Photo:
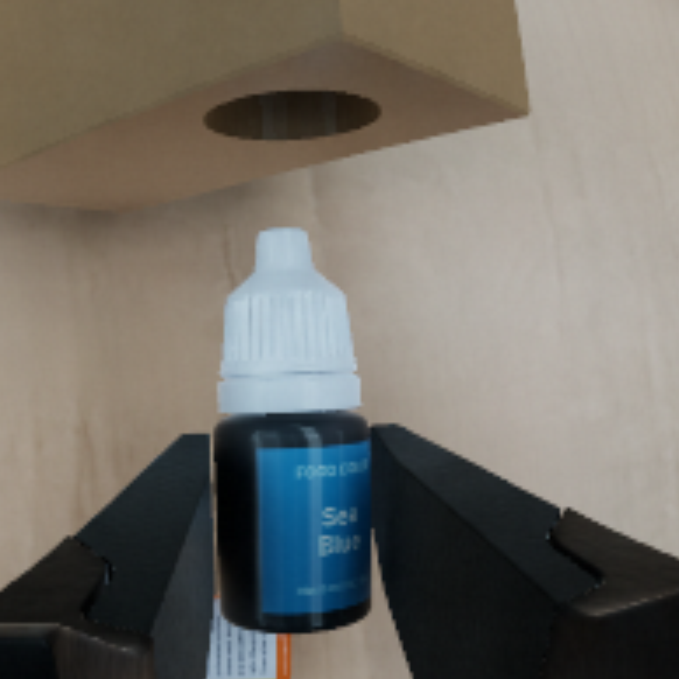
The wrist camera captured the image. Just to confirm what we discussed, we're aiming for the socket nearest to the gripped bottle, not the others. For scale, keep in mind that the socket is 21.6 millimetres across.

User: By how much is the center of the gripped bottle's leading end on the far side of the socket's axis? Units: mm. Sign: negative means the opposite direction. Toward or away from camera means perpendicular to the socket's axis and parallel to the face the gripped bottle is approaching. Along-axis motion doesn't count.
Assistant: 3.3
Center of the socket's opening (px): (292, 117)
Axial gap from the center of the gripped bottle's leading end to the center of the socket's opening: 13.3 mm
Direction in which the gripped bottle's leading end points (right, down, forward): [-0.04, -1.00, 0.02]
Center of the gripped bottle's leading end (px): (281, 230)
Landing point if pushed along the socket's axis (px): (275, 125)
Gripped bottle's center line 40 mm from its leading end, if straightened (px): (294, 559)
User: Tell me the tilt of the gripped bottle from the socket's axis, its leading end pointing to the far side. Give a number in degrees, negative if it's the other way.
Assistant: 0.1
